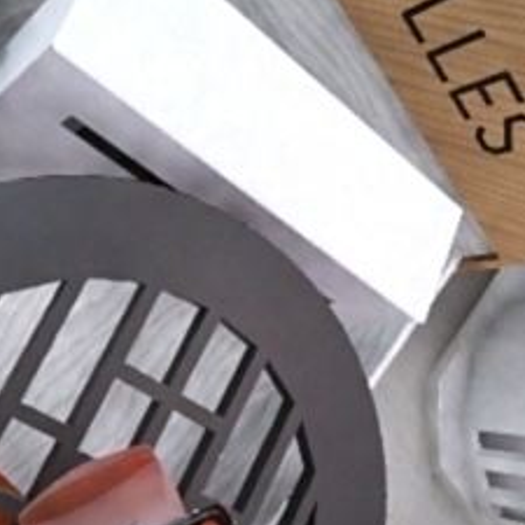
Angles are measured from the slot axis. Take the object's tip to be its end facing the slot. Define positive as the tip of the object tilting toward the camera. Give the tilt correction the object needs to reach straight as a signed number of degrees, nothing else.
-6
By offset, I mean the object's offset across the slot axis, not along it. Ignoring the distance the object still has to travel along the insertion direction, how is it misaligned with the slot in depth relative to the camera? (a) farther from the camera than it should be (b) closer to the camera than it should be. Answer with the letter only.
b
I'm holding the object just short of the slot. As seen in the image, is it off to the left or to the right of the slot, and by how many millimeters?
To the right, 10 mm
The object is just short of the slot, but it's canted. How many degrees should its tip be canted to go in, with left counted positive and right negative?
+4°
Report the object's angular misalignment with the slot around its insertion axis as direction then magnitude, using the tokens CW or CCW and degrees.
CCW 3
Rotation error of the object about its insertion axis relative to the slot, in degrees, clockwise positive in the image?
-3
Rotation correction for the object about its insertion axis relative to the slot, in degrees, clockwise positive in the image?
+3
